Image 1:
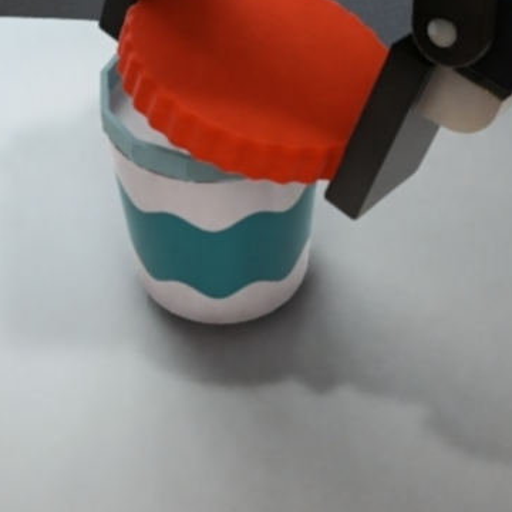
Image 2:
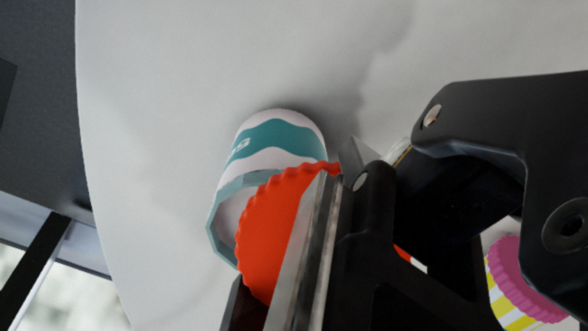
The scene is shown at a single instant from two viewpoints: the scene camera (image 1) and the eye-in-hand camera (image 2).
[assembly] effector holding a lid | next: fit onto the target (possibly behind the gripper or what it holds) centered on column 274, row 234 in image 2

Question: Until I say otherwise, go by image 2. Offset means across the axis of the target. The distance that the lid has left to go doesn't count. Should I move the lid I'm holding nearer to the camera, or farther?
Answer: I should move it farther.

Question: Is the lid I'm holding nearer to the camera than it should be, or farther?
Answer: It's nearer than it should be.

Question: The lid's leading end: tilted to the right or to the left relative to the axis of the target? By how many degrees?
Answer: right, 1 deg

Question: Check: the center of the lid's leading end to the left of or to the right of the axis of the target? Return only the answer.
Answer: right

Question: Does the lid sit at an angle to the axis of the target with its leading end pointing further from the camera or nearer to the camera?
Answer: further

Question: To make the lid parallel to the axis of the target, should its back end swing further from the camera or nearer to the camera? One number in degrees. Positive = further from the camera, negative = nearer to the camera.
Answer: +17
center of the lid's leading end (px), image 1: (253, 84)
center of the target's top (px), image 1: (211, 81)
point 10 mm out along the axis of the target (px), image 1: (208, 41)
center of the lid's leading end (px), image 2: (323, 240)
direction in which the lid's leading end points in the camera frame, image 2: [0.03, -0.33, 0.94]
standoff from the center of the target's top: 12.3 mm
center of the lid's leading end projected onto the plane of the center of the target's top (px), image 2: (321, 213)
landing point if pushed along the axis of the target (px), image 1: (255, 134)

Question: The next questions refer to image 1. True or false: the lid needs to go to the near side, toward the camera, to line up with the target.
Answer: False

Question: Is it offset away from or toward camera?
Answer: Toward
